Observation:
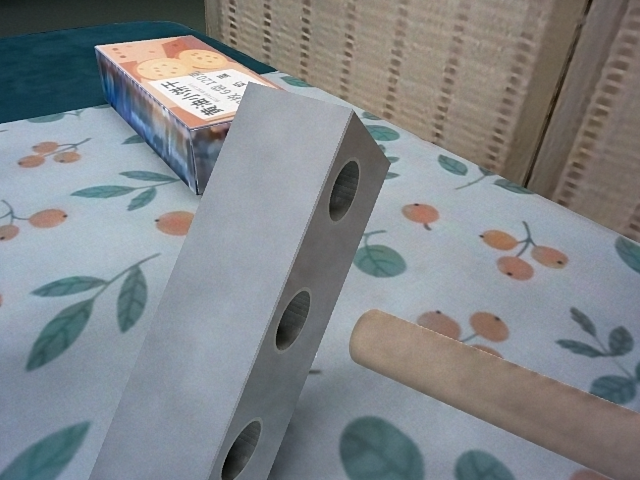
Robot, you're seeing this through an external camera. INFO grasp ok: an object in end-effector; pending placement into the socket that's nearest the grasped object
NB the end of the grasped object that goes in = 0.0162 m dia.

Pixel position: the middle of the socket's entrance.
(293, 320)
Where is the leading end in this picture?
(354, 330)
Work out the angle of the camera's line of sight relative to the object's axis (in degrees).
75°
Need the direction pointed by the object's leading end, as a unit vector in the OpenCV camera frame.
[-0.87, -0.31, 0.38]
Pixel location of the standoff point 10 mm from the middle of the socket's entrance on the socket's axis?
(325, 335)
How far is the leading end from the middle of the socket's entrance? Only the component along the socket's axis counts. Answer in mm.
14.7 mm
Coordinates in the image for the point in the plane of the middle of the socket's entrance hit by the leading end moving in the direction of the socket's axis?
(309, 310)
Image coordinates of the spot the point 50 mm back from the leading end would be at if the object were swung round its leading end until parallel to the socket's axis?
(535, 411)
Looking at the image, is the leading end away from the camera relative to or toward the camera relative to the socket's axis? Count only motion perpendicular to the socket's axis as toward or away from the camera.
away
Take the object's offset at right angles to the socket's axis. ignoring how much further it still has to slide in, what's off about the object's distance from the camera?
it's too far
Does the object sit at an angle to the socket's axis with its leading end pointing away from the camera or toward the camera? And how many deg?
away, 1°
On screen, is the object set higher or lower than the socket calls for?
higher
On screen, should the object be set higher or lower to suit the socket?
lower
